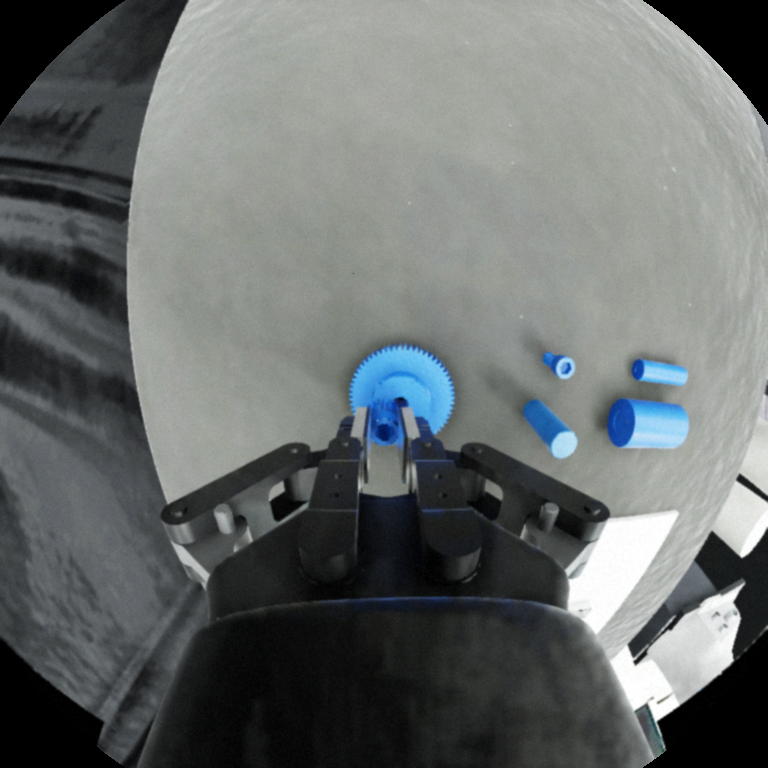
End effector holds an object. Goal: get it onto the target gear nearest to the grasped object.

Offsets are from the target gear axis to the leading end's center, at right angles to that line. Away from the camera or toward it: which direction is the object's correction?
Toward the camera.
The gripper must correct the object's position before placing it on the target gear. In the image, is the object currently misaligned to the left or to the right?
To the left
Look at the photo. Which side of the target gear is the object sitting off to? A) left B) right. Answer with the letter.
A
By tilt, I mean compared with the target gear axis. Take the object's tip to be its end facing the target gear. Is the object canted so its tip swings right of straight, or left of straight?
Left
